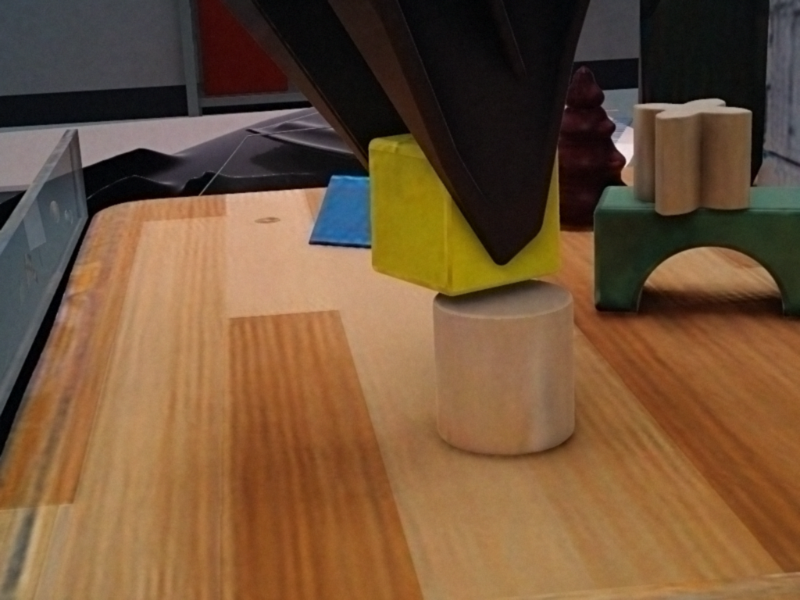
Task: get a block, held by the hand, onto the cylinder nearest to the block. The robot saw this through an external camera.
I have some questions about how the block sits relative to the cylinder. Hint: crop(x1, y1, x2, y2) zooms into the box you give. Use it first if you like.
crop(310, 150, 640, 480)
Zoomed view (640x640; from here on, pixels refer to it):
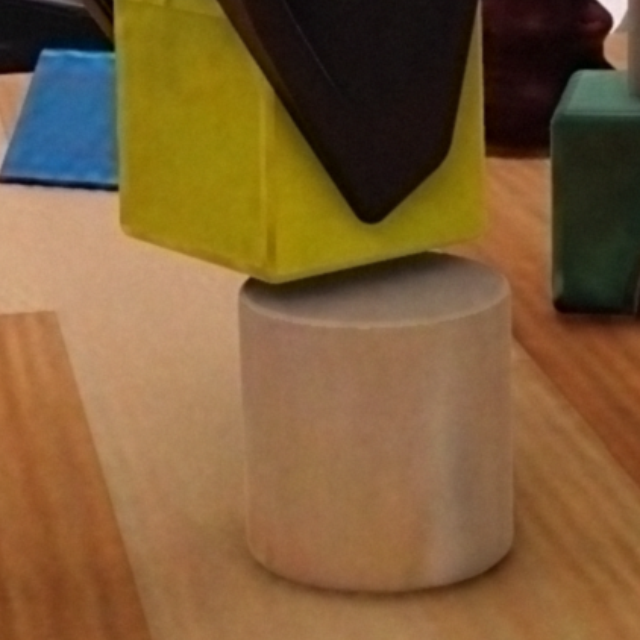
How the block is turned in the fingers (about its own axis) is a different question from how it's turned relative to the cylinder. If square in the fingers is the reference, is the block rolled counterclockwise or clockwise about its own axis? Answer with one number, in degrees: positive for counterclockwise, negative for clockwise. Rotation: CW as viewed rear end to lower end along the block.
5
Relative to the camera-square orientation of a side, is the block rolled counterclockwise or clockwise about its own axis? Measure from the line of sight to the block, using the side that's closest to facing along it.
counterclockwise
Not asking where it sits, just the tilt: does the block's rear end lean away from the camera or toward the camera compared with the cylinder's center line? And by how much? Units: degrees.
1° away
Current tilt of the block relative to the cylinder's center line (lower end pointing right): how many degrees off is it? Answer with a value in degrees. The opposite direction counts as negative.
0
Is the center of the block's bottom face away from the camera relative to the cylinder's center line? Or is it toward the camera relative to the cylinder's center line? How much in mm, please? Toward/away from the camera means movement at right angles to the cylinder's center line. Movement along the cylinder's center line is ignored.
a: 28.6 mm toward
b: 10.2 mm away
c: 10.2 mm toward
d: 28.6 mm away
b
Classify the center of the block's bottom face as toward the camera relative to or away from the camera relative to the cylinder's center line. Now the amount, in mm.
10.2 mm away
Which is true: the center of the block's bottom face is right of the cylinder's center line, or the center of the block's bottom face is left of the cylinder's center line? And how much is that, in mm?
7.6 mm left
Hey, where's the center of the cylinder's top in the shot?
x=373, y=282
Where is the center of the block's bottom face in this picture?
x=301, y=239
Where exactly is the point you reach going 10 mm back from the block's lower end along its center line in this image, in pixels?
x=298, y=149
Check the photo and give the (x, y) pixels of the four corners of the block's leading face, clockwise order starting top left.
x=117, y=238, x=329, y=195, x=490, y=239, x=268, y=288
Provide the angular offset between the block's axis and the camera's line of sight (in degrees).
76
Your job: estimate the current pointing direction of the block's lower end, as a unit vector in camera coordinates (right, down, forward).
[0.05, 0.97, 0.26]
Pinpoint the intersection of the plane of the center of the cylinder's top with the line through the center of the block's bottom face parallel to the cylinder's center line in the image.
x=301, y=258
